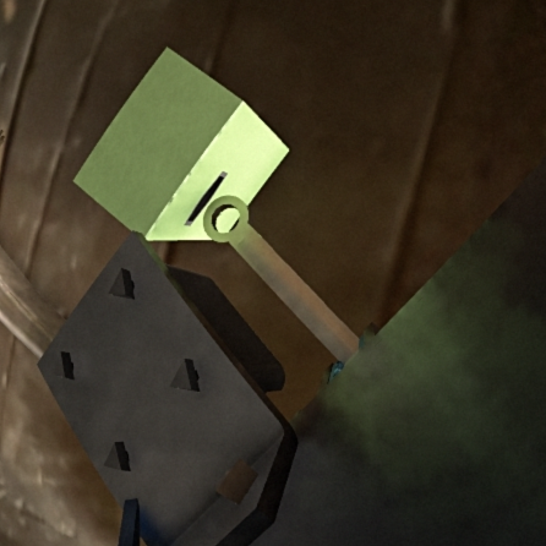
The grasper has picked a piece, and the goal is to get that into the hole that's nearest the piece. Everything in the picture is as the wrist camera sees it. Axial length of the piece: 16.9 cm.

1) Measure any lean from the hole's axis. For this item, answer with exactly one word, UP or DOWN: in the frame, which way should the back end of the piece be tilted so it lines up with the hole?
UP

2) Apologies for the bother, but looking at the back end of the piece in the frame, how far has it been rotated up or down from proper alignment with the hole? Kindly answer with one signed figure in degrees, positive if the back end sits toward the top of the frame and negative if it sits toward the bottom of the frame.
-8°

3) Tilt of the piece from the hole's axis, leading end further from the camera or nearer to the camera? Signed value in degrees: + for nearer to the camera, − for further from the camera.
-15

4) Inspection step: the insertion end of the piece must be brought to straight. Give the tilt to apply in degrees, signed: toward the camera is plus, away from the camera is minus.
15°

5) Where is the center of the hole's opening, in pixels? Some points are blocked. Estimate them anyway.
[205, 199]

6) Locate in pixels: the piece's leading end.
[213, 204]

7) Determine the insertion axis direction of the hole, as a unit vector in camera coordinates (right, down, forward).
[-0.79, -0.61, -0.05]

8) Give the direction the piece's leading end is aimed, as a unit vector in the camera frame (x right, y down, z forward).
[-0.69, -0.69, 0.21]

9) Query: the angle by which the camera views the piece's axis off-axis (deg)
60°

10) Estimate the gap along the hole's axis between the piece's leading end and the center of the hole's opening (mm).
3.5 mm

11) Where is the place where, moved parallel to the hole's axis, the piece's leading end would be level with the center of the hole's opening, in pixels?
[205, 198]
